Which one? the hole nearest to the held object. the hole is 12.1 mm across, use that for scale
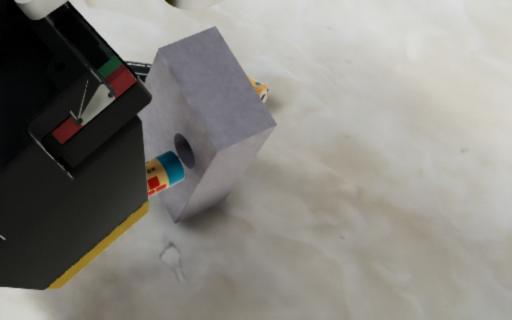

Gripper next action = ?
Swing the held object's rear end 3° towards the camera, pivoting on its leading end. Shift the held object 3 mm up in the image and 1 mm away from the camera. Then push it straight in.
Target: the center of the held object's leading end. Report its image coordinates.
[178, 164]
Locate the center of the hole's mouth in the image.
[184, 151]
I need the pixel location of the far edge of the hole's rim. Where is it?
[177, 154]
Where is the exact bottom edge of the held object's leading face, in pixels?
[185, 179]
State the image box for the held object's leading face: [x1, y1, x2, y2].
[169, 149, 186, 179]
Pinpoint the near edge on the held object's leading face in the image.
[183, 162]
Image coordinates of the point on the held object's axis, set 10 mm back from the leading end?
[150, 177]
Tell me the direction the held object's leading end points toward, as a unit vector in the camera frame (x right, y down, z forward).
[0.83, -0.41, 0.38]
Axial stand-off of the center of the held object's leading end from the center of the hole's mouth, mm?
4 mm
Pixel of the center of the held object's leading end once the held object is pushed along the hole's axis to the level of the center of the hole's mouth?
[189, 159]
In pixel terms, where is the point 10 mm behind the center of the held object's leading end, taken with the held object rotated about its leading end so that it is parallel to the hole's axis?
[150, 176]
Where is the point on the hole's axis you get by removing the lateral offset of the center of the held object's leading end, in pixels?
[173, 156]
